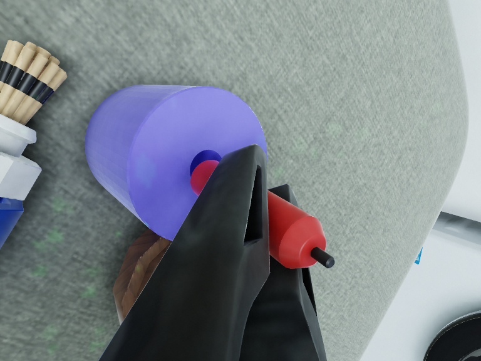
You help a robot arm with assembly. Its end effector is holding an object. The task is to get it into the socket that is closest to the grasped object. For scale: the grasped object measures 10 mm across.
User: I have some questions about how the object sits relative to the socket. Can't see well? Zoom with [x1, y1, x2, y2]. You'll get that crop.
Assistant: [120, 40, 340, 260]
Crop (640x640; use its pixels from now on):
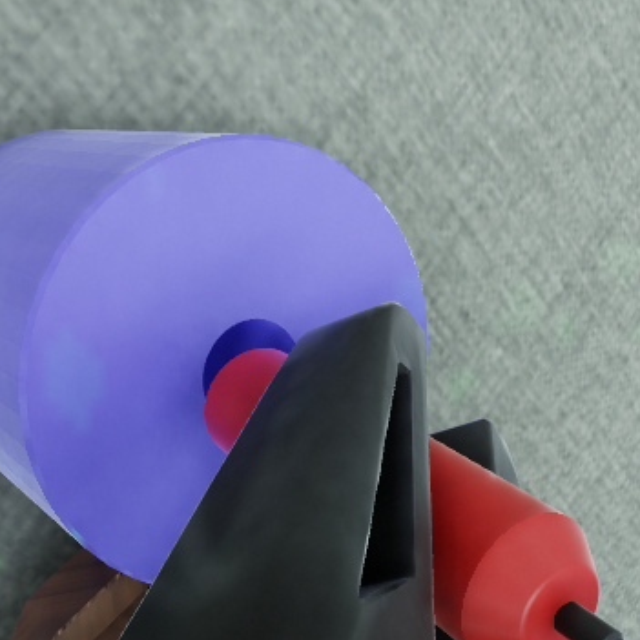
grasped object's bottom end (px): (255,402)
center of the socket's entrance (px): (253,374)
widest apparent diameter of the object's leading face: 115 px
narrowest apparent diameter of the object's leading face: 95 px
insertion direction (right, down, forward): [-0.58, -0.23, 0.78]
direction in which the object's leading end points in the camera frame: [-0.54, -0.32, 0.78]
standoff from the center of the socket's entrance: 8.7 mm
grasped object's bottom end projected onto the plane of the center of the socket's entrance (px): (208,381)
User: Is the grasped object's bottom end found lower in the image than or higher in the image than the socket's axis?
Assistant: lower
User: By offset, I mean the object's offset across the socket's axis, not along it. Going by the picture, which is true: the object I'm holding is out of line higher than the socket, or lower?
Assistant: lower
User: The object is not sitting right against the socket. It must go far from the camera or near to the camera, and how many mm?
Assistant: Far from the camera, by 4.2 mm.
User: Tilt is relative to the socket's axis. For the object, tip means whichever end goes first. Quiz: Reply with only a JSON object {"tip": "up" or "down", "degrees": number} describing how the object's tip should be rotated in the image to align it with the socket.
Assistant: {"tip": "down", "degrees": 6}
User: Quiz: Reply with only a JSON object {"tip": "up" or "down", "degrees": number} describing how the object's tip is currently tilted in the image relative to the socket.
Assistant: {"tip": "up", "degrees": 6}
